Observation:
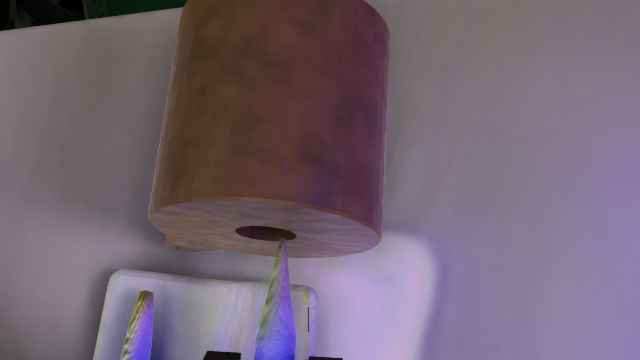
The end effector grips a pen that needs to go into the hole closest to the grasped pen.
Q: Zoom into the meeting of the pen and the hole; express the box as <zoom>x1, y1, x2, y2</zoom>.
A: <zoom>190, 180, 370, 360</zoom>
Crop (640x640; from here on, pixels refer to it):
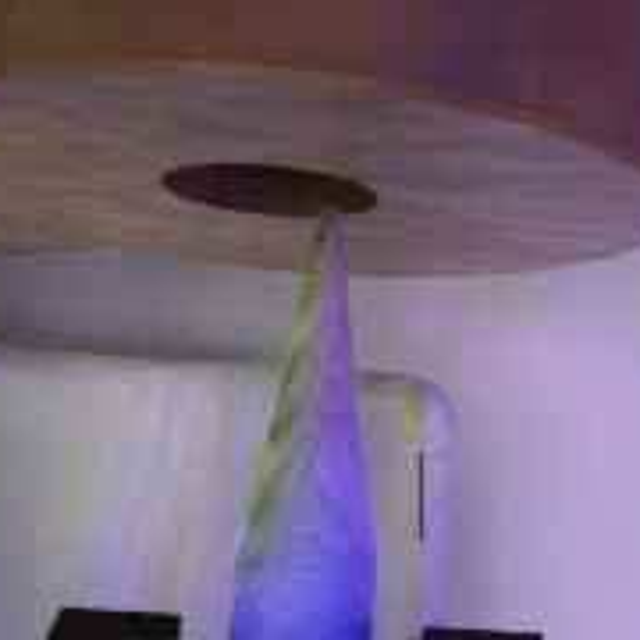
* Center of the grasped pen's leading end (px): [331, 208]
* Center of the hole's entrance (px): [269, 191]
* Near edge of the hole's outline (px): [270, 164]
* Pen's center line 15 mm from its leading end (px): [313, 461]
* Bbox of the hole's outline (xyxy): [160, 162, 379, 217]
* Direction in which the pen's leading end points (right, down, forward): [0.05, -0.93, 0.37]
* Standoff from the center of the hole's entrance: 1 mm
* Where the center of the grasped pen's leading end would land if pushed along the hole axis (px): [332, 193]
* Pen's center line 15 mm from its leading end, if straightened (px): [307, 463]
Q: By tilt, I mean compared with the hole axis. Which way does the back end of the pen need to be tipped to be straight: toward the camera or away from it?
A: The back end needs to be tipped away from the camera.
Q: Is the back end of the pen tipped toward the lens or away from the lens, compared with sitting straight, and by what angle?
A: Toward the lens, 3°
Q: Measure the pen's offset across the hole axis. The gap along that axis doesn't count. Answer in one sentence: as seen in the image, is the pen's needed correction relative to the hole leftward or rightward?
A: Its needed correction is leftward.
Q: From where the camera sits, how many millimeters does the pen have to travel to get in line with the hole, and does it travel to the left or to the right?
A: 4 mm, to the left
